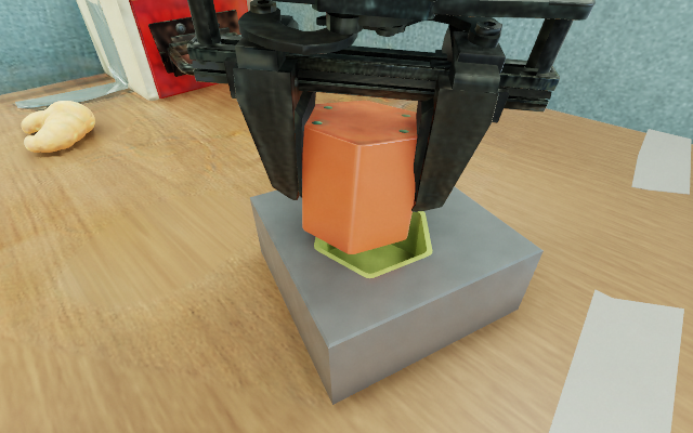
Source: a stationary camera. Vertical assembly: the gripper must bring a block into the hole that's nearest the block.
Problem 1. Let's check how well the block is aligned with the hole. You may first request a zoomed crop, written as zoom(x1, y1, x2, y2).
zoom(240, 80, 490, 330)
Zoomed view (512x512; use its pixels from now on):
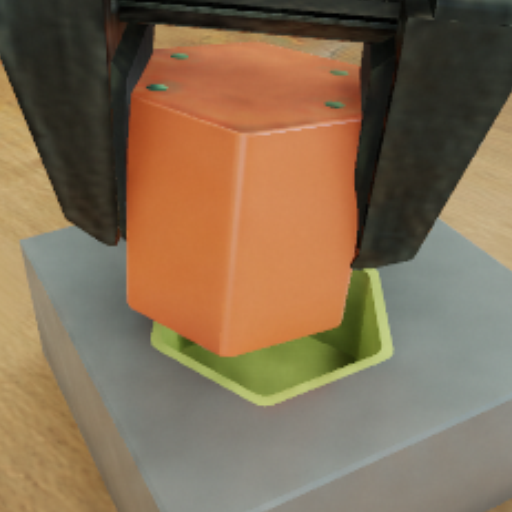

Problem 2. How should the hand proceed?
Tilt the block's tail end 4 deg left and 4 deg towards the camera, pivoting on its leading end. Shift the block 6.6 mm right and 1.8 mm towards the camera. Then push it straight in.
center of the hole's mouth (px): (268, 306)
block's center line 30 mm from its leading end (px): (247, 133)
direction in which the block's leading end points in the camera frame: [-0.06, 0.83, 0.55]
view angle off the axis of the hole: 50 deg
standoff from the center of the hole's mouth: 4.1 mm
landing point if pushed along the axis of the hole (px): (234, 300)
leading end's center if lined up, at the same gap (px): (269, 289)
